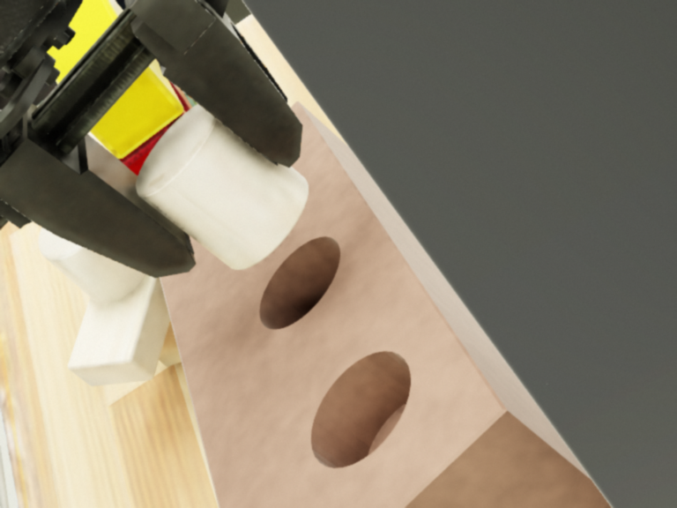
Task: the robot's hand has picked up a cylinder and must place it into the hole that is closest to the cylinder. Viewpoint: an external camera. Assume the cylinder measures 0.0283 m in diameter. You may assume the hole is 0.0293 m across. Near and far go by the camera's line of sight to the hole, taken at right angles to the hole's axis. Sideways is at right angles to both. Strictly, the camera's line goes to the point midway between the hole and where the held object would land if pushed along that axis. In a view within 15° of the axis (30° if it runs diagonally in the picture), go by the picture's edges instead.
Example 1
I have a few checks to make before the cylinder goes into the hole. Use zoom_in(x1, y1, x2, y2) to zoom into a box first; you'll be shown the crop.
zoom_in(140, 60, 480, 400)
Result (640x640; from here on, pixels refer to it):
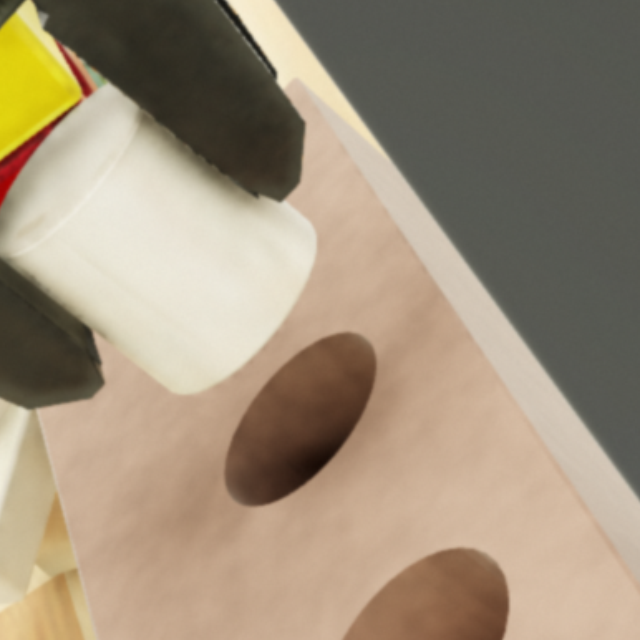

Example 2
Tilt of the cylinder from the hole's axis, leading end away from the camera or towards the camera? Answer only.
Towards

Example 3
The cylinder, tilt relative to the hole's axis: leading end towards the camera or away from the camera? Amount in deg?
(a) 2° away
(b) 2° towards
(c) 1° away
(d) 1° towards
b

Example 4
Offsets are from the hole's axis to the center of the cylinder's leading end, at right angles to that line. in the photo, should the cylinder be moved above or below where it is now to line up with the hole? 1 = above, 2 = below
2

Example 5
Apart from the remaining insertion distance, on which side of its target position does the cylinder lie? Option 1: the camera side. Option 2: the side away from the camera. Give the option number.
1

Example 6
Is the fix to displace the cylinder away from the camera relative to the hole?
Yes

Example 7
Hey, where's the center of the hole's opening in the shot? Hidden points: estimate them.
[298, 418]

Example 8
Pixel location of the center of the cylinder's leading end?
[240, 306]

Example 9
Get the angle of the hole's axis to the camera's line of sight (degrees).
62°

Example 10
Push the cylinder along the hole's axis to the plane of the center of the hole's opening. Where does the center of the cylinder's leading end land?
[365, 409]
